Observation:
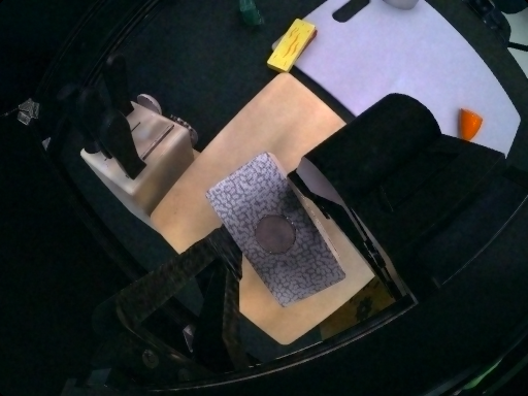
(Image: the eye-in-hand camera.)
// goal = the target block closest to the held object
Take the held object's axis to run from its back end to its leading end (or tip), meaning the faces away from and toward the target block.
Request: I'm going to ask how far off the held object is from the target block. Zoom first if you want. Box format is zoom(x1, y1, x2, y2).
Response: zoom(180, 100, 400, 320)
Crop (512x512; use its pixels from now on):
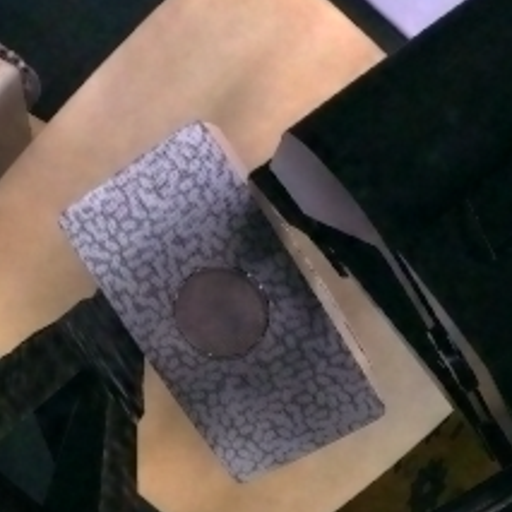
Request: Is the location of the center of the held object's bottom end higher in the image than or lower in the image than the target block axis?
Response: Higher
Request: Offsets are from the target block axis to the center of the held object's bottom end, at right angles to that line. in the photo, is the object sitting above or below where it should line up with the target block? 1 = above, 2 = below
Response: 1
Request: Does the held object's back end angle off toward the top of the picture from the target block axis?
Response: No
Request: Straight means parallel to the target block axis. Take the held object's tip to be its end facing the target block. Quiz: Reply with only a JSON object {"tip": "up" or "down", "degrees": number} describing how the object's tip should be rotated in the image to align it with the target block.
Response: {"tip": "down", "degrees": 4}
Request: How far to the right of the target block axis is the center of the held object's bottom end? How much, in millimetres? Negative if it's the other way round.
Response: -1
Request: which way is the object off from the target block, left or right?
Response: left
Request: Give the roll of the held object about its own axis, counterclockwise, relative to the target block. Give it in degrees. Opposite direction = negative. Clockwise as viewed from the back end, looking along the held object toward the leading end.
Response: -1
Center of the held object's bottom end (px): (234, 291)
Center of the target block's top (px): (240, 298)
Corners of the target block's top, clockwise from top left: (96, 217), (222, 130), (379, 372), (255, 446)
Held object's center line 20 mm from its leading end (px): (221, 319)
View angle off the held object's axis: 17°
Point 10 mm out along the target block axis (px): (239, 307)
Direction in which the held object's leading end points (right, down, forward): [0.19, -0.15, 0.97]
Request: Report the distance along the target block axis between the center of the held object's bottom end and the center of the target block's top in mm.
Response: Can't tell exactly from nearly end-on: about 2 to 15 mm. A side view would settle it.
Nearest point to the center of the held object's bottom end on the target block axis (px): (240, 303)
